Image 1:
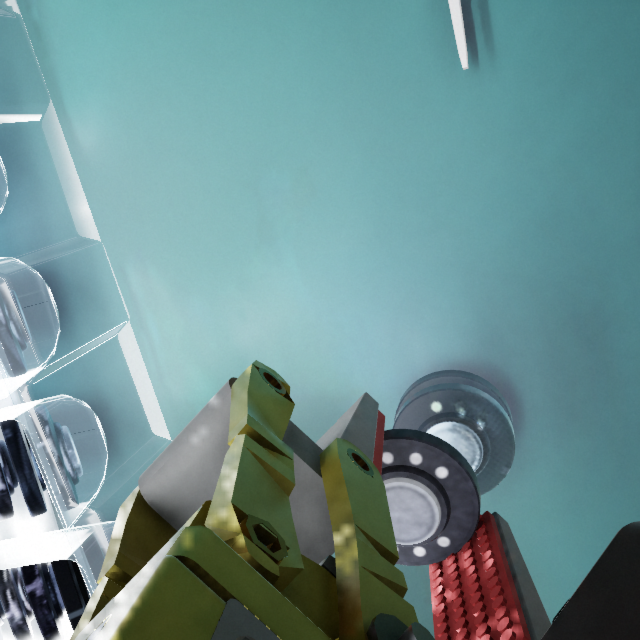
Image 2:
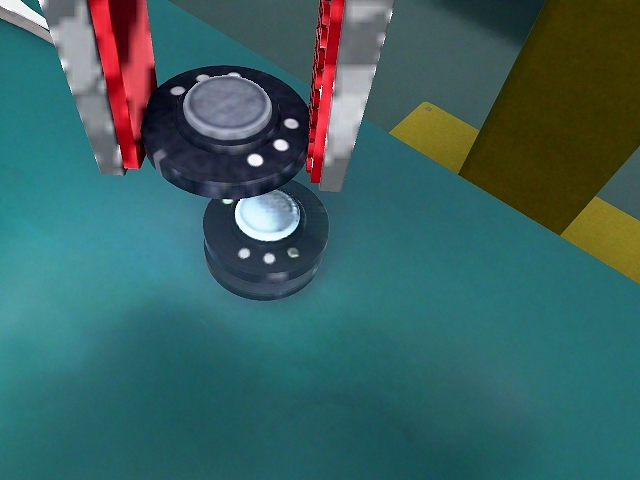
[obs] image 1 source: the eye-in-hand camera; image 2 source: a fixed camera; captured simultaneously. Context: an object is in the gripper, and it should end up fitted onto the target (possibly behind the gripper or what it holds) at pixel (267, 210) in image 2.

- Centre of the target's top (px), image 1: (451, 453)
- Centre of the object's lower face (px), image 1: (407, 492)
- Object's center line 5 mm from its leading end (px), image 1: (404, 503)
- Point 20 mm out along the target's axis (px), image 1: (447, 487)
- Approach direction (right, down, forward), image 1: [0.22, -0.28, 0.93]
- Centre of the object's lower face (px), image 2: (229, 136)
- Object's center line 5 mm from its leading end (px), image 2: (228, 119)
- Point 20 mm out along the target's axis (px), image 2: (270, 159)
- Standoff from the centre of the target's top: 30.1 mm
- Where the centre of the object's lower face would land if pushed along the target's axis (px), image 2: (233, 219)
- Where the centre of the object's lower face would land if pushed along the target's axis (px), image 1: (418, 440)
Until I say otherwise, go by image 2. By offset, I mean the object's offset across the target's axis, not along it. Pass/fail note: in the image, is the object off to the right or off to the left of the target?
Off to the left
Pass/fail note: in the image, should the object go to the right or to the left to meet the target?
To the right
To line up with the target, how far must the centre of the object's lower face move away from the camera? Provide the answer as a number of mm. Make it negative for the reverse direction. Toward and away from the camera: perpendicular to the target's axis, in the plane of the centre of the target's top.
3.2
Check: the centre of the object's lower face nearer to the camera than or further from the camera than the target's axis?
Nearer
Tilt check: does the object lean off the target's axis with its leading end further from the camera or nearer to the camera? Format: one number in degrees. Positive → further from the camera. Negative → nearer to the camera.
2
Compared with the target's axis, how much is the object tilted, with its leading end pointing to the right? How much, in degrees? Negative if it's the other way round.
0
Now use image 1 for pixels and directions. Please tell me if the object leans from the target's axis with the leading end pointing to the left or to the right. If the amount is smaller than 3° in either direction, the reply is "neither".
neither
